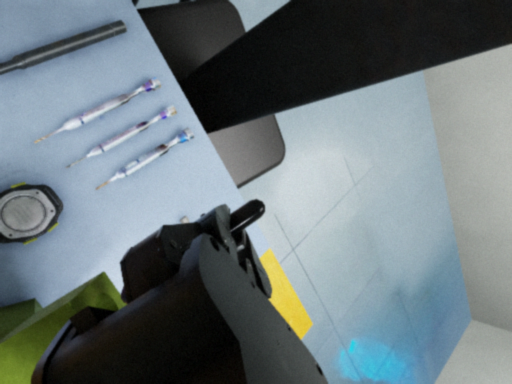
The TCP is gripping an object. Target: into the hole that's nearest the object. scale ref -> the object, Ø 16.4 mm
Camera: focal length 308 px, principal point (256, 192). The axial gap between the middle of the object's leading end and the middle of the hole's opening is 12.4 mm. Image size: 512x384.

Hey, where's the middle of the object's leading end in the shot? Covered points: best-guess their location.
(125, 298)
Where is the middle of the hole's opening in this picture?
(108, 308)
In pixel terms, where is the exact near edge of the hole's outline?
(99, 313)
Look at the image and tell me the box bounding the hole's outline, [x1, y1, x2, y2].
[95, 292, 119, 324]
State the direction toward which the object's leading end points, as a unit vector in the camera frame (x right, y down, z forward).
[-0.82, 0.57, 0.03]
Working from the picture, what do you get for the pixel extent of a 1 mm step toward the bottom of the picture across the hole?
1.6
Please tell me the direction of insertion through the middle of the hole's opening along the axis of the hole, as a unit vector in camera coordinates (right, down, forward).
[-0.85, 0.52, -0.04]
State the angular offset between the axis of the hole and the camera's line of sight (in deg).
61°
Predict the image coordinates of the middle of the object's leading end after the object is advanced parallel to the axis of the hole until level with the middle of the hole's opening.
(107, 308)
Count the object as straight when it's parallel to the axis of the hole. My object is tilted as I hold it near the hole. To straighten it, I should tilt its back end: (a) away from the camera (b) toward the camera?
a
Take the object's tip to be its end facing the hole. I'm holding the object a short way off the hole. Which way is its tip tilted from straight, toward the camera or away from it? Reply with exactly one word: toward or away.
away
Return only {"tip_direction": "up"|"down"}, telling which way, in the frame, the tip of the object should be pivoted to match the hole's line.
{"tip_direction": "up"}
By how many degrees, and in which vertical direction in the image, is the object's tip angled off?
3° down
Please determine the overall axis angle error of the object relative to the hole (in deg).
5°
